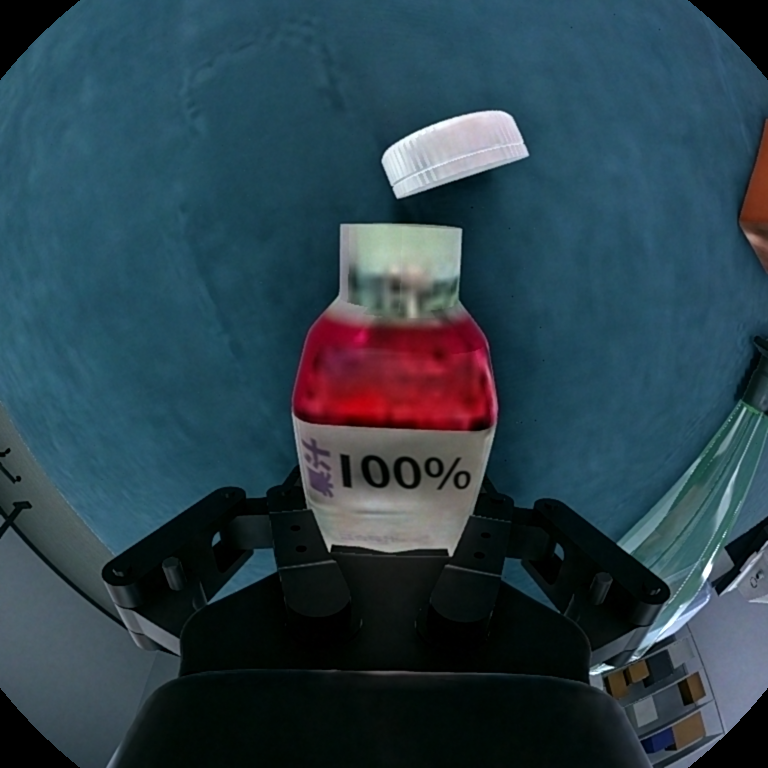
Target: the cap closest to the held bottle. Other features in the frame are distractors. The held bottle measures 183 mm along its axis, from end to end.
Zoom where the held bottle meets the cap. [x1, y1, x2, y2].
[130, 90, 590, 550]
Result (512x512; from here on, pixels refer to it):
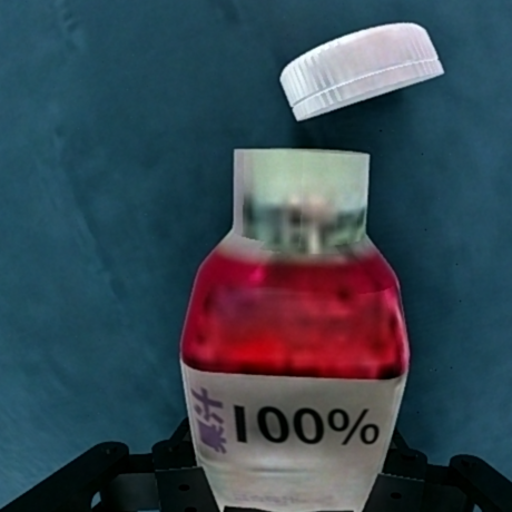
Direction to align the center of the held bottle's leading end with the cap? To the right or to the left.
right
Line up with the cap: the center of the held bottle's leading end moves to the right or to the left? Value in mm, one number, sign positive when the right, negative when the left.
21
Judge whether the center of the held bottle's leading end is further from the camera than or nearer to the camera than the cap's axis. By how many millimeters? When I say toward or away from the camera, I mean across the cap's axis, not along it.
Unclear from this view: somewhere between 8 mm nearer and 3 mm further. I'd look again from closer, or from another side.
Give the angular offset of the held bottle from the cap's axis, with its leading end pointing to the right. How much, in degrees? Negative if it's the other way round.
24
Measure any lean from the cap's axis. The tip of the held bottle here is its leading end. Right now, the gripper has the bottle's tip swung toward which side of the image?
Right
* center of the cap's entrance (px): [369, 94]
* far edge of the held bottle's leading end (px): [306, 147]
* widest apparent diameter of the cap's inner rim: 137 px
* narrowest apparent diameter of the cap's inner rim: 7 px
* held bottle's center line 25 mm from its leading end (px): [298, 243]
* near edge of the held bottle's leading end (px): [294, 151]
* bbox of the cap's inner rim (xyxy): [305, 74, 435, 116]
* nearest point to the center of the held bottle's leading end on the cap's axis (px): [380, 121]
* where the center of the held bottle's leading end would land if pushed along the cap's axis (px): [290, 121]
